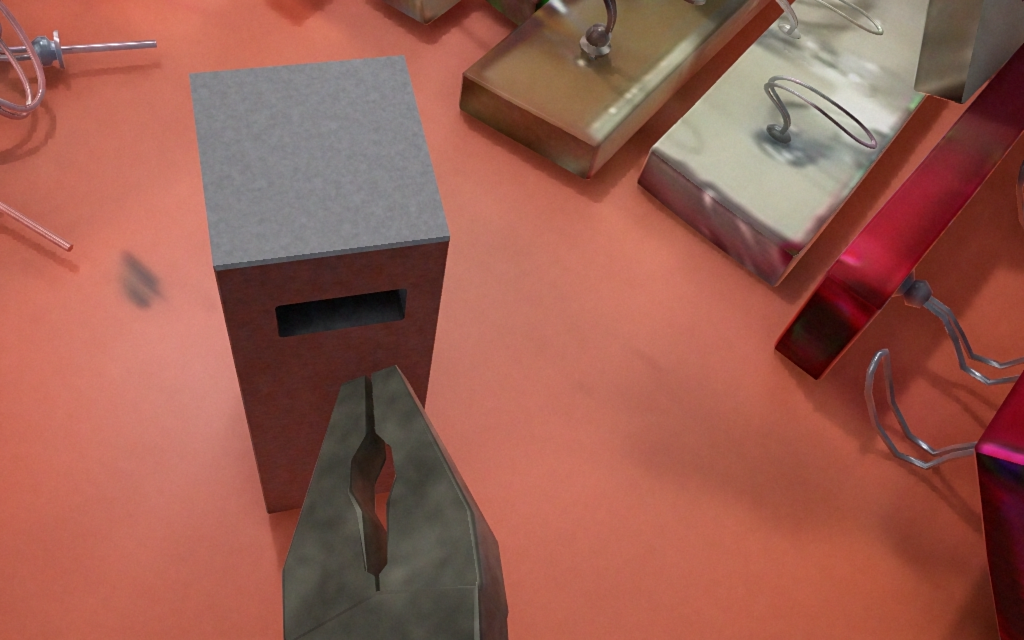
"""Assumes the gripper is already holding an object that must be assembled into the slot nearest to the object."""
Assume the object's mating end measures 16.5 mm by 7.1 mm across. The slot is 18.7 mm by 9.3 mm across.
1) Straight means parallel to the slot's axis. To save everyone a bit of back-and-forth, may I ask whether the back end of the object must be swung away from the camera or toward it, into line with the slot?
Away

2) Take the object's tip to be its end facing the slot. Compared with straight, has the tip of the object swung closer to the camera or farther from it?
farther

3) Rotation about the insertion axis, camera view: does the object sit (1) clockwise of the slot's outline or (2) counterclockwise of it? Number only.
2

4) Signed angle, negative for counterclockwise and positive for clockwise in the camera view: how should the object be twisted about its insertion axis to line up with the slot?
24°

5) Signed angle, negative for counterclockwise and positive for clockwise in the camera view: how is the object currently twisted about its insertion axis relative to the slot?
-24°

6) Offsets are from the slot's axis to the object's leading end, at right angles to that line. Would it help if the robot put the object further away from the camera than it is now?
Yes

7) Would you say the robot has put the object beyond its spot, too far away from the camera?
No

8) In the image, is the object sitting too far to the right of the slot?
Yes

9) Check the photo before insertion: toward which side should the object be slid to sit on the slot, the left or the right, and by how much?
The left, 2.7 mm

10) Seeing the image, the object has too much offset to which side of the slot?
The right

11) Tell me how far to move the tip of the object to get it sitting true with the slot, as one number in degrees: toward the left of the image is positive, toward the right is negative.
5°

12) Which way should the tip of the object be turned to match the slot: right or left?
Left
